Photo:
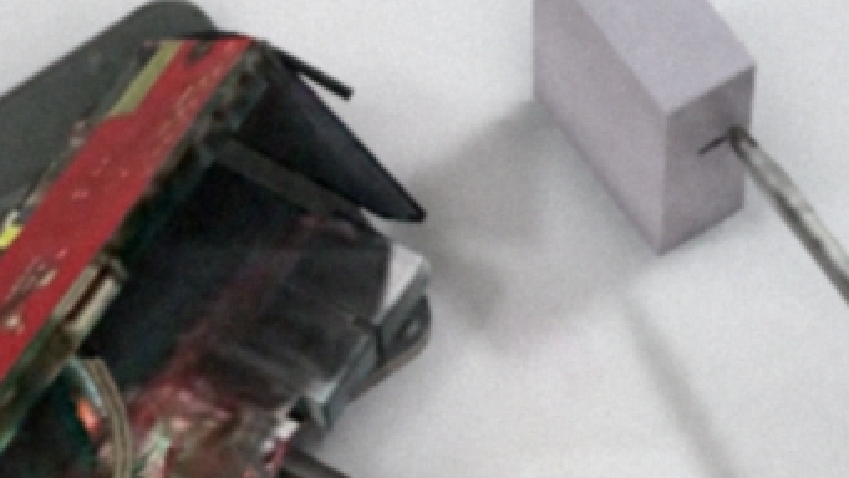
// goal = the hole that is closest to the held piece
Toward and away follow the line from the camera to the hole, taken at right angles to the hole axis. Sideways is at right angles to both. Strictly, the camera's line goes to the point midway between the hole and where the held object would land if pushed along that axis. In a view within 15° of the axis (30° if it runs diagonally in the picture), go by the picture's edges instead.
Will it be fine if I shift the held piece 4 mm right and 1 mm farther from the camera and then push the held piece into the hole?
Not yet. That move goes the wrong way. Swing the held piece's rear end 8.9 deg farther from the camera, pivoting on its leading end. Shift the held piece 4 mm left and 1 mm farther from the camera. Then guide it straight in.
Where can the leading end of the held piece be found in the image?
(731, 129)
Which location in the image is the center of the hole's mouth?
(713, 144)
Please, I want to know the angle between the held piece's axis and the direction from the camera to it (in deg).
58.1 deg
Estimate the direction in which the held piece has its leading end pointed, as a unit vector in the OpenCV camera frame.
[-0.49, -0.67, 0.56]
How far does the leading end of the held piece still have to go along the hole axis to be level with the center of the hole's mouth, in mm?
0 mm
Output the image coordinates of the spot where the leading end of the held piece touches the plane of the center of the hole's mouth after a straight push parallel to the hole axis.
(729, 127)
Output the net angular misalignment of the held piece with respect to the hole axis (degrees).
8.9 deg
